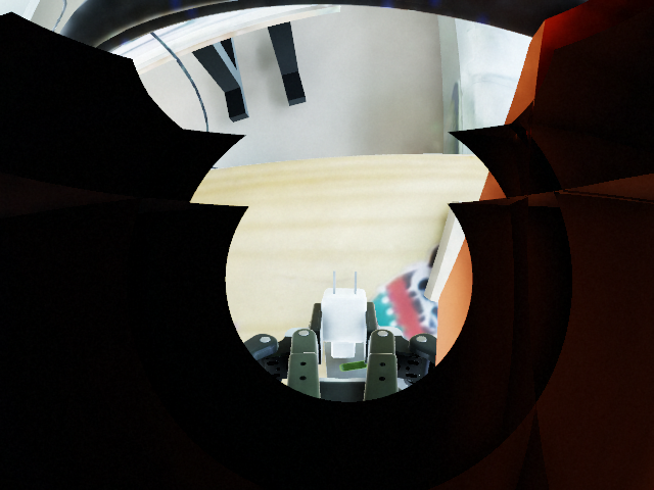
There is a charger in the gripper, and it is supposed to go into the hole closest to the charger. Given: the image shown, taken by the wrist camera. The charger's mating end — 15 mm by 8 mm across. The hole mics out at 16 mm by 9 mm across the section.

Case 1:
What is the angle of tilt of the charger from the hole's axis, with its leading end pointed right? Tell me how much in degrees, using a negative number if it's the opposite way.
-8

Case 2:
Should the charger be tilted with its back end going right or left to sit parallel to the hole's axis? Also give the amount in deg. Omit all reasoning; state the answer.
Left, 8 degrees

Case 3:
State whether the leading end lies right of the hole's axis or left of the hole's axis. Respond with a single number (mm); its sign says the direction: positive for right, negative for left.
-6

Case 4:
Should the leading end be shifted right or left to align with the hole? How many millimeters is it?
Right, 6 mm

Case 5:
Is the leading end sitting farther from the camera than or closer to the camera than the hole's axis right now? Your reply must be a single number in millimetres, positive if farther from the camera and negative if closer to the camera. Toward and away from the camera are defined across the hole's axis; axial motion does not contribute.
7

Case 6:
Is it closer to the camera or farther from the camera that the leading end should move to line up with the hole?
Closer
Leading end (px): x=342, y=356
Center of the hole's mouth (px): x=354, y=365
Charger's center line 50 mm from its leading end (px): x=344, y=281
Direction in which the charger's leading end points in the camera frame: [-0.01, 0.99, 0.12]
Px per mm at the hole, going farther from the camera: 0.8
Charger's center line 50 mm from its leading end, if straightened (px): x=333, y=282
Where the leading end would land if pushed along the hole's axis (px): x=343, y=362
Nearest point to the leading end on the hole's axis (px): x=353, y=359
